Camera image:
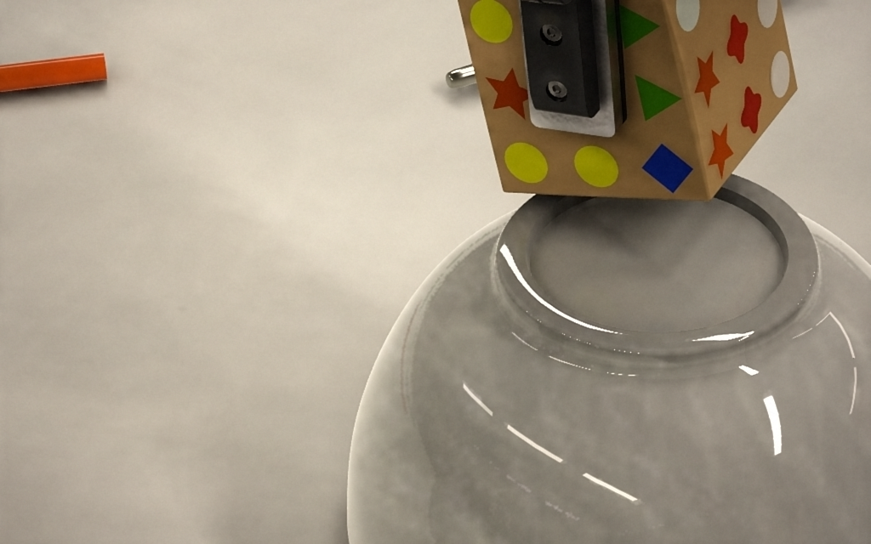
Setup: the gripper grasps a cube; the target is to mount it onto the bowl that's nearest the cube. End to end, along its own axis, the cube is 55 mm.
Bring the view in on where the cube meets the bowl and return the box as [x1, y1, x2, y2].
[381, 0, 871, 490]
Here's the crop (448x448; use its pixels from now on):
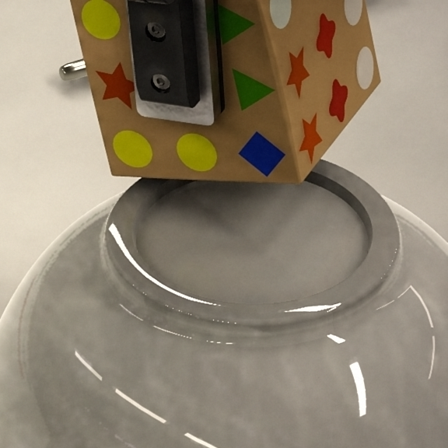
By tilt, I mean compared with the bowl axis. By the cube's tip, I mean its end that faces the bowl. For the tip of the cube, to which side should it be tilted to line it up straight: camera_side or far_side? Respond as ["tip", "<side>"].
["tip", "far_side"]
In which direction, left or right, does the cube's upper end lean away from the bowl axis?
Left
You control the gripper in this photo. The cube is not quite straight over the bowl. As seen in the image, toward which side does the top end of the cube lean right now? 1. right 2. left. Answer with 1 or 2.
2
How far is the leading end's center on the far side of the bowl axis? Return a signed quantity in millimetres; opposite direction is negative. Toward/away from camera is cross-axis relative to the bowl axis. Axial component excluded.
33
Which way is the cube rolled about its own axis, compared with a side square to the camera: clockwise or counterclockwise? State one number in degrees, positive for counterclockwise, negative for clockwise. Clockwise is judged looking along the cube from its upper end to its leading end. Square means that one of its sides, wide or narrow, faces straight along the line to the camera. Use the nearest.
-30
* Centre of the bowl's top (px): (251, 239)
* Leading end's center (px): (248, 131)
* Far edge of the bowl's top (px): (252, 171)
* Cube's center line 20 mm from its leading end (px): (232, 62)
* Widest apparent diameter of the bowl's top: 235 px
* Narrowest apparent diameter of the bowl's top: 139 px
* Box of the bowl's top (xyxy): [134, 171, 369, 311]
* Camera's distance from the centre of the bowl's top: 75.7 cm
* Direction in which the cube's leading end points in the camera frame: [0.24, 0.85, 0.47]
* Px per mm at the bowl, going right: 4.0
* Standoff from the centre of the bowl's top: 10 mm
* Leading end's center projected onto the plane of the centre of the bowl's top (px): (248, 164)
